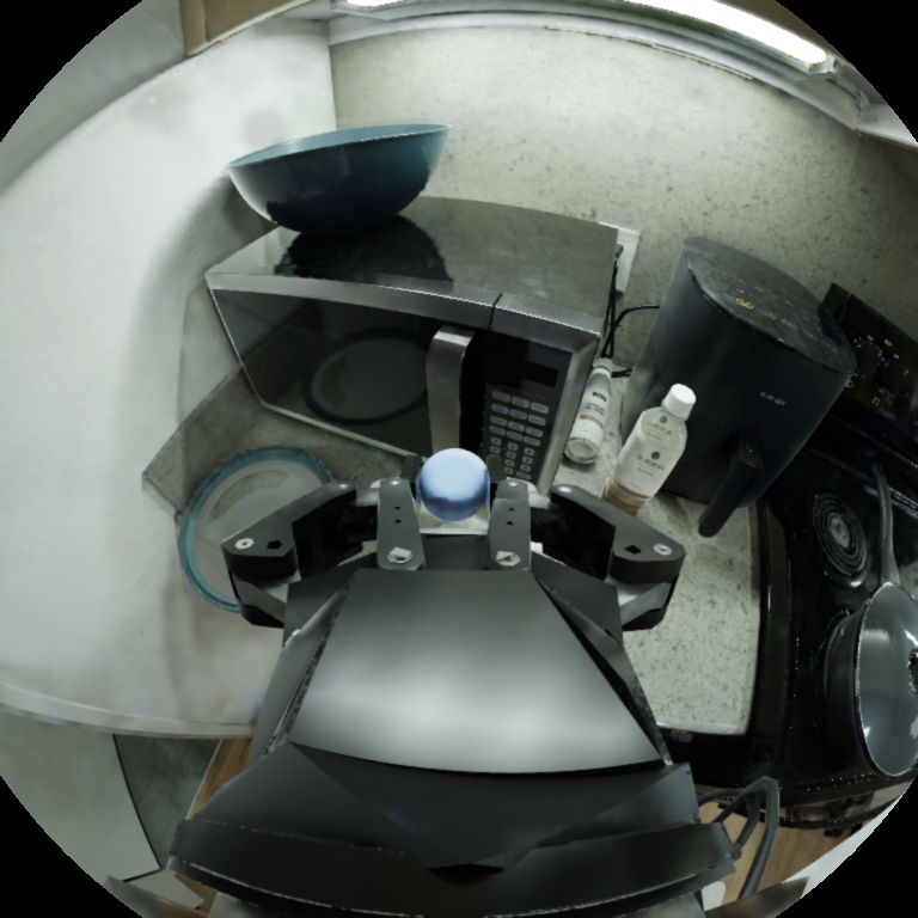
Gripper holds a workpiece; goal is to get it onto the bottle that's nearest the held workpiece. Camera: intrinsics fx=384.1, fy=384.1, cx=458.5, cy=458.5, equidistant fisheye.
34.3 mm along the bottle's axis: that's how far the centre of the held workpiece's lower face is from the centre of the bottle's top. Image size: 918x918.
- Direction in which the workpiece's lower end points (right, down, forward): [-0.01, 0.51, 0.86]
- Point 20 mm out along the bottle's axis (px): x=454, y=526
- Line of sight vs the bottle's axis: 24 deg
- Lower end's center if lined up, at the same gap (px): x=454, y=513
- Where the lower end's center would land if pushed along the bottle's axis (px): x=454, y=523
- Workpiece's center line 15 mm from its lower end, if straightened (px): x=454, y=472
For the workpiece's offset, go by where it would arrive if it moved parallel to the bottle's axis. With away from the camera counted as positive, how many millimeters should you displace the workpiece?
-12.3 mm
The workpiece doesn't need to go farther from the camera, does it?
No, it doesn't.
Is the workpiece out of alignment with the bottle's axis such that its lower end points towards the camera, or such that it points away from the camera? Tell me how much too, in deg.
Away, 6 deg
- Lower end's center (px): x=454, y=490
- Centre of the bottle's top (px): x=454, y=543
